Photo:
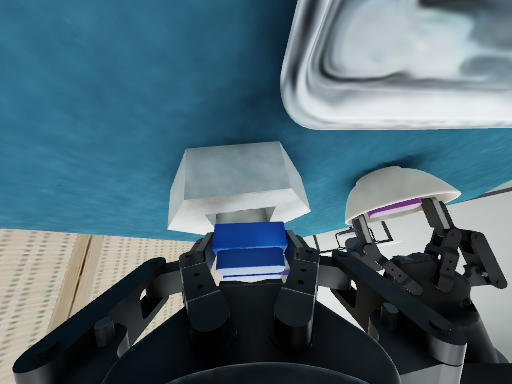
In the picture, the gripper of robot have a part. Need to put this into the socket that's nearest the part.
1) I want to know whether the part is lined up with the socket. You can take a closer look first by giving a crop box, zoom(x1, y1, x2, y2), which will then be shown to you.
zoom(160, 170, 330, 340)
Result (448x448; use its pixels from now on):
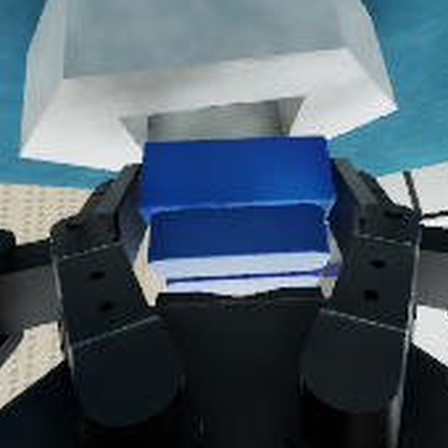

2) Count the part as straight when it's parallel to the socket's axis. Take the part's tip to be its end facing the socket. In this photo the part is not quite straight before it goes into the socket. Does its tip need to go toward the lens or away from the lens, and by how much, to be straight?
Toward the lens, 12°

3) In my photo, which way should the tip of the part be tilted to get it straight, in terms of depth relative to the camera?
Toward the camera

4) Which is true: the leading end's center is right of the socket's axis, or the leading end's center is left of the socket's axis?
Right

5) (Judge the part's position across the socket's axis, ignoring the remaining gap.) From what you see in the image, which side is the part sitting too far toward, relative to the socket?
The right

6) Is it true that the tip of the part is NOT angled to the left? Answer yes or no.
yes

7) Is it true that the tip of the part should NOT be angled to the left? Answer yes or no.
no

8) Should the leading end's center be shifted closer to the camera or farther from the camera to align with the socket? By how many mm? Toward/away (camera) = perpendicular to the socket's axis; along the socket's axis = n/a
Hard to tell from this view: somewhere between 13.0 mm closer and 3.0 mm farther. I'd look again from closer, or from another side.

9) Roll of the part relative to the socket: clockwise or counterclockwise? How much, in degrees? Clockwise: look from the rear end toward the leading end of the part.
Counterclockwise, 1°
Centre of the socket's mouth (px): (216, 132)
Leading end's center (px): (237, 173)
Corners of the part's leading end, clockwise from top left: (143, 140), (326, 132), (307, 198), (170, 204)
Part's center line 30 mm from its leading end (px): (239, 256)
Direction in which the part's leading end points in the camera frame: [-0.05, -0.80, 0.60]
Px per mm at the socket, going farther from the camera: 0.7
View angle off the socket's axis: 74°
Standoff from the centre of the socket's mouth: 16.9 mm
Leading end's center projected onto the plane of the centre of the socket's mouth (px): (232, 131)
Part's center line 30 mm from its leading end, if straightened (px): (248, 257)
